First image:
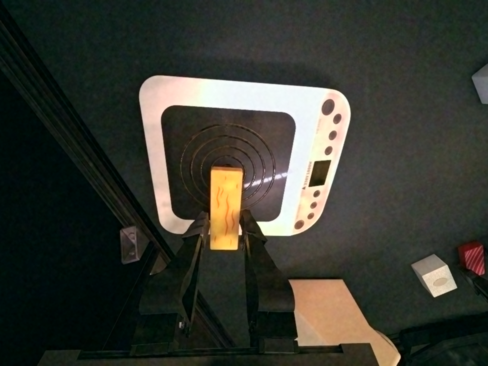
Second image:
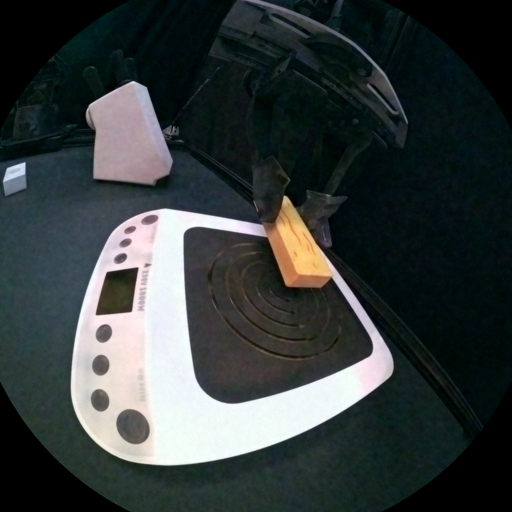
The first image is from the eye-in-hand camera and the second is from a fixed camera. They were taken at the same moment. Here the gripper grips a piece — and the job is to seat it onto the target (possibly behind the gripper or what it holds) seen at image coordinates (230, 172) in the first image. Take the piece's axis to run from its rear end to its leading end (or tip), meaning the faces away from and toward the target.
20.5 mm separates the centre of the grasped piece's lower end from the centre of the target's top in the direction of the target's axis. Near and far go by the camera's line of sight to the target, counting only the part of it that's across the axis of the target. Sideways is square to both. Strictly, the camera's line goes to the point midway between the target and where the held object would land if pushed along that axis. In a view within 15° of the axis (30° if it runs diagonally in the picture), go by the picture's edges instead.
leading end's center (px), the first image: [225, 207]
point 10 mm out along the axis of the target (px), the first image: [230, 177]
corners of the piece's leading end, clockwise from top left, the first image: [212, 166], [242, 167], [237, 242], [211, 241]
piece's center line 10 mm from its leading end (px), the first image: [225, 212]
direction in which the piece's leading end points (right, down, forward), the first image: [-0.06, -0.33, 0.94]
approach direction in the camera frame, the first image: [-0.05, -0.46, 0.89]
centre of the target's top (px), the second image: [279, 290]
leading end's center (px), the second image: [283, 238]
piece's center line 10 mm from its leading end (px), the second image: [290, 226]
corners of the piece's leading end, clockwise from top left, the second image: [252, 200], [280, 208], [321, 288], [285, 288]
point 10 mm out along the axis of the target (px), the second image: [287, 278]
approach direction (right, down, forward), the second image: [-0.37, 0.75, 0.55]
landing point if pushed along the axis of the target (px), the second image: [269, 262]
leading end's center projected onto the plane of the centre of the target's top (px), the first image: [226, 195]

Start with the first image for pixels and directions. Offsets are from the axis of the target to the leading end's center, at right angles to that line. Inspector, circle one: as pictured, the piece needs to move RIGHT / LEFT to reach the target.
Right

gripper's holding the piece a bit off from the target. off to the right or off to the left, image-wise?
to the left

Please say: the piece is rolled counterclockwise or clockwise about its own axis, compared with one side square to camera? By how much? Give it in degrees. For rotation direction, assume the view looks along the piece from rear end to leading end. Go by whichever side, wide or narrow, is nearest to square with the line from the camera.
counterclockwise, 2°

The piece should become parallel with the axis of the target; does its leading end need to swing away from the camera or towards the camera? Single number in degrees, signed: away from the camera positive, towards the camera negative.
-8

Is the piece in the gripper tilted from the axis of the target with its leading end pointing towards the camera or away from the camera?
away

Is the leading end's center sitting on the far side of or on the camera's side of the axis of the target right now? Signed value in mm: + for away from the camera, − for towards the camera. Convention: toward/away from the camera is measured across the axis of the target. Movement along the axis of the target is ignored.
25.1

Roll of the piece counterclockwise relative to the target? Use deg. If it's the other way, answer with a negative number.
0

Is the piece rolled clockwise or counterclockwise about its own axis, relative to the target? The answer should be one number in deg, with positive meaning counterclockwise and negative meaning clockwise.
0

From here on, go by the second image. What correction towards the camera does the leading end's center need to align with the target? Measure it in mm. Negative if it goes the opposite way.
20.6

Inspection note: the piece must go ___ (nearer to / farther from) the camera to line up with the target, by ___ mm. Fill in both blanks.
Nearer to, 20.6 mm
